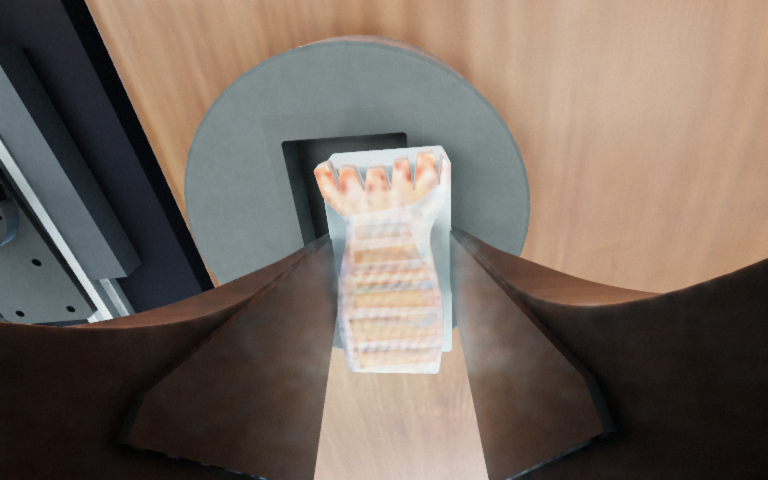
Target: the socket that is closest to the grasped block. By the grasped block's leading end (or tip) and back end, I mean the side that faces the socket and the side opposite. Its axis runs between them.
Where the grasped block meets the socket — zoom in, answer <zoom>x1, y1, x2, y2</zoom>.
<zoom>200, 0, 580, 380</zoom>
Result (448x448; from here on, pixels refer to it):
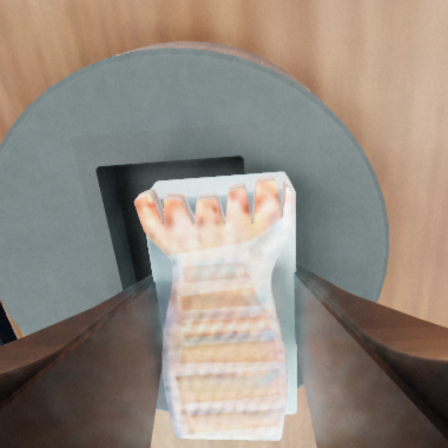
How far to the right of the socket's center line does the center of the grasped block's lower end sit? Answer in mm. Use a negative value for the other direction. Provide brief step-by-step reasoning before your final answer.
Leading end at x=228, y=284, socket at x=184, y=274
Gap along the axis ≈ 5.6 mm
Pushed straight in, it lands at x=228, y=275
Its miss has a component of 44.4 px to the right
Scale that way ≈ 3.11 px/mm
Offset = 44.4 / 3.11 = 14.3 mm
Final answer: 14.3
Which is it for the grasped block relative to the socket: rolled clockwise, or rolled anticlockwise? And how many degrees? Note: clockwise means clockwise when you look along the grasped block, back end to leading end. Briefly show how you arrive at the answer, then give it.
Across its leading end, its midline runs from x=170, y=288 to x=287, y=281
Matched to the socket, that would run from x=170, y=287 to x=287, y=281
So it's rolled about 0°
Final answer: 0°
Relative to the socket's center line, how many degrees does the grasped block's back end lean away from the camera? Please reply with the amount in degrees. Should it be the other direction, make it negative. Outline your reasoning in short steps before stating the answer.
If it were straight, the grasped block would be seen about 31° from end-on
It's seen about 25° from end-on
Its back end leans 31 - 25 = 6° nearer to the camera, so its leading end points further from the camera
Final answer: -6
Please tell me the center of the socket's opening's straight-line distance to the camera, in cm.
14.2 cm
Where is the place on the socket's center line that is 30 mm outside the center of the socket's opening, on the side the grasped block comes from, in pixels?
x=172, y=330
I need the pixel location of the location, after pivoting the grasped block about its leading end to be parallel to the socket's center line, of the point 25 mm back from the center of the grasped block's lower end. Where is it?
x=227, y=334
